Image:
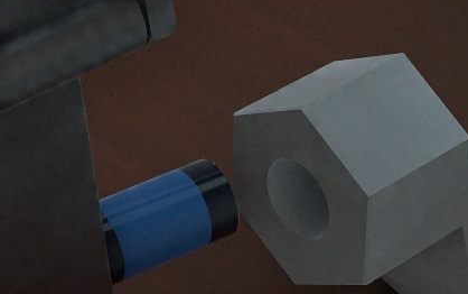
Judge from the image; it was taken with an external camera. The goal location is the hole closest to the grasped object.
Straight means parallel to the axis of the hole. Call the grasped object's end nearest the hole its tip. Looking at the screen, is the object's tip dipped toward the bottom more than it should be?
Yes

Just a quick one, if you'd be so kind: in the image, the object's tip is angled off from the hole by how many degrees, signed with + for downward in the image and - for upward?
+6°

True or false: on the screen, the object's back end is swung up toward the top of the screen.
True

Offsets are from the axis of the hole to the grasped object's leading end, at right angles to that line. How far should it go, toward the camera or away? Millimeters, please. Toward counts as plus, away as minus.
+6.7 mm

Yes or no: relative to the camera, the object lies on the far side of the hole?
Yes

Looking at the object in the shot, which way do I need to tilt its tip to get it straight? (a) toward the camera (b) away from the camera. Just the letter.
b

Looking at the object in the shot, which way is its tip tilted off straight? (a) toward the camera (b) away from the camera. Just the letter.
a

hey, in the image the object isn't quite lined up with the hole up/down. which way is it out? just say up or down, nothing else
up
